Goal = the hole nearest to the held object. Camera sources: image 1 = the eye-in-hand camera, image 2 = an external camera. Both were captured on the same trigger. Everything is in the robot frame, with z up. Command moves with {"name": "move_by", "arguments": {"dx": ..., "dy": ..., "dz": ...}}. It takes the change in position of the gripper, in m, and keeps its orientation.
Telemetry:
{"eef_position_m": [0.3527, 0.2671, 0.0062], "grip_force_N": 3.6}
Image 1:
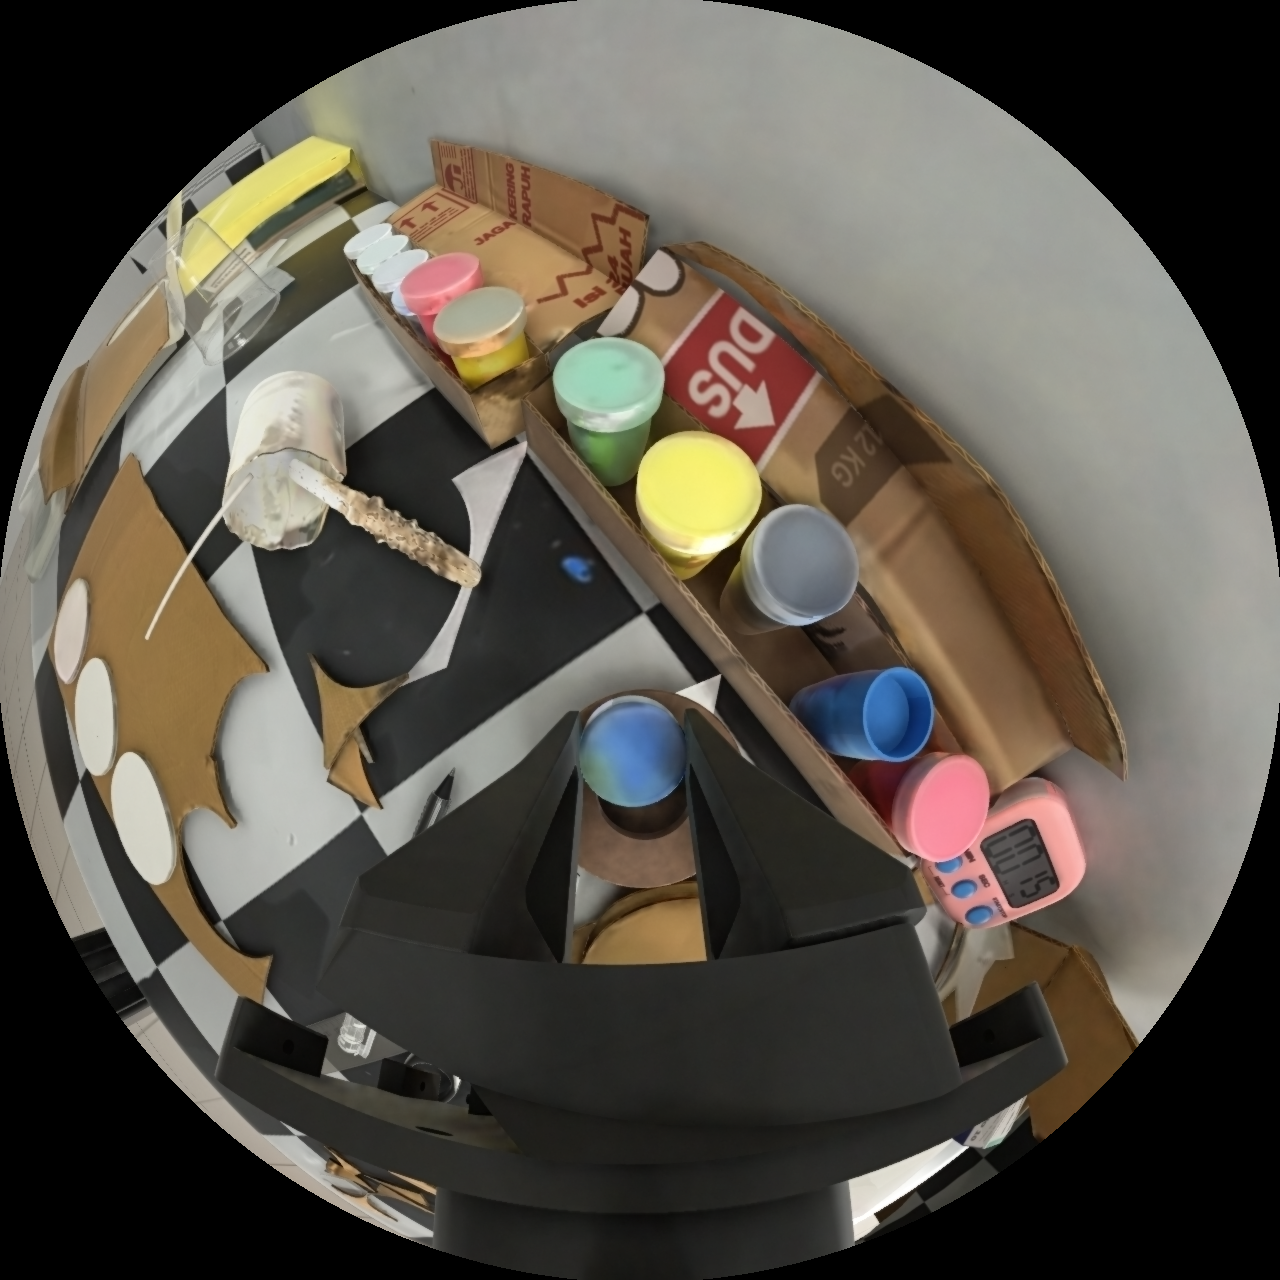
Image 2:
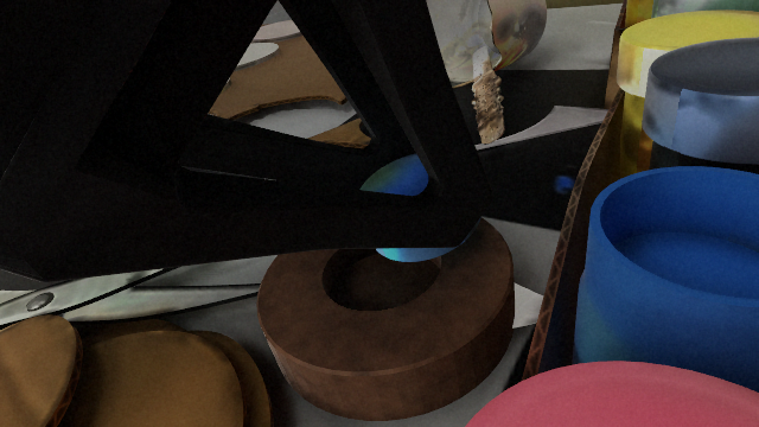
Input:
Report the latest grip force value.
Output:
3.6 N
